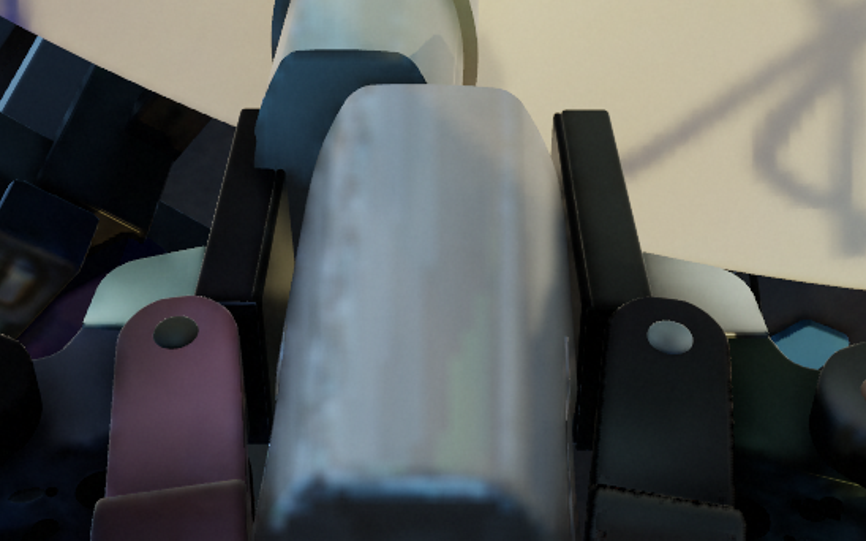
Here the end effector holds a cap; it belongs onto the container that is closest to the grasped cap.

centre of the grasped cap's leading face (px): [434, 231]
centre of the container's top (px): [355, 184]
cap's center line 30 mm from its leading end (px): [421, 477]
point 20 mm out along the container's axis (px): [337, 310]
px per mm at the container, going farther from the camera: 6.2
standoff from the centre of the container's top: 7.5 mm
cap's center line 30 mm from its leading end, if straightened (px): [421, 458]
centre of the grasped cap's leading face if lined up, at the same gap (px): [349, 228]
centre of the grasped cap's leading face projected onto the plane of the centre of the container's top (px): [437, 187]
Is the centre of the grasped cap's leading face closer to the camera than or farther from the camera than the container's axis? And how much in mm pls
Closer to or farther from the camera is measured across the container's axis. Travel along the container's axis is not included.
closer, 1.0 mm
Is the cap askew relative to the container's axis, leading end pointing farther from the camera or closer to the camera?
closer
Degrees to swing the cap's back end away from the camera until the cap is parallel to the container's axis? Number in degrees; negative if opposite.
-5.8
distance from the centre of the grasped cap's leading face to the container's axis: 9.9 mm
